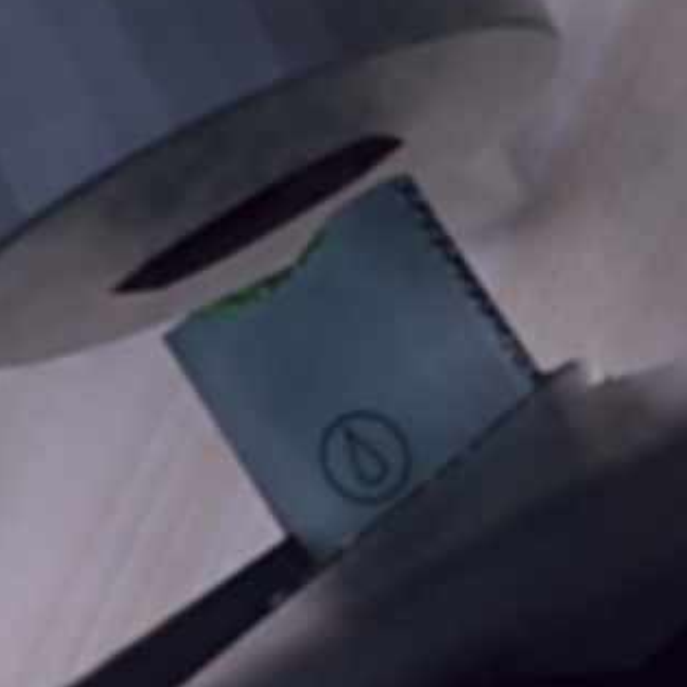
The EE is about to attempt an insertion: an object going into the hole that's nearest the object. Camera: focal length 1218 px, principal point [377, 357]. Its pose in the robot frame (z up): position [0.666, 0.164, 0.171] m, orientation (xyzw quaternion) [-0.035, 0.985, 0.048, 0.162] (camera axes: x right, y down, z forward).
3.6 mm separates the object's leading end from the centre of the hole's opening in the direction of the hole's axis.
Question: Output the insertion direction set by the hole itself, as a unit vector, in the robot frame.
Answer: [0.52, -0.85, 0.00]

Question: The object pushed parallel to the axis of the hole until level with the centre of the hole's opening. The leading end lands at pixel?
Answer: [266, 217]

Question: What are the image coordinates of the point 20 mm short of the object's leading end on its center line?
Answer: [418, 462]

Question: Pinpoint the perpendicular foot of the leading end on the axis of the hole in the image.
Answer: [277, 258]

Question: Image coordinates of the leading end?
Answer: [285, 256]

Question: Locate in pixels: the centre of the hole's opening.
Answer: [257, 218]

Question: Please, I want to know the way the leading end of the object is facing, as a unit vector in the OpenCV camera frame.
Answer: [-0.54, -0.84, 0.01]

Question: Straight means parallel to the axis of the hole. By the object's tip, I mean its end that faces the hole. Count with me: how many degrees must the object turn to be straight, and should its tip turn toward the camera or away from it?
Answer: 4 degrees, away from the camera.

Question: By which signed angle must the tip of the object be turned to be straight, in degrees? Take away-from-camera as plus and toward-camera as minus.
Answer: +4°

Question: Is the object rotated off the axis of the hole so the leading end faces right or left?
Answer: left

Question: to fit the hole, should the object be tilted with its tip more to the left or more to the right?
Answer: right
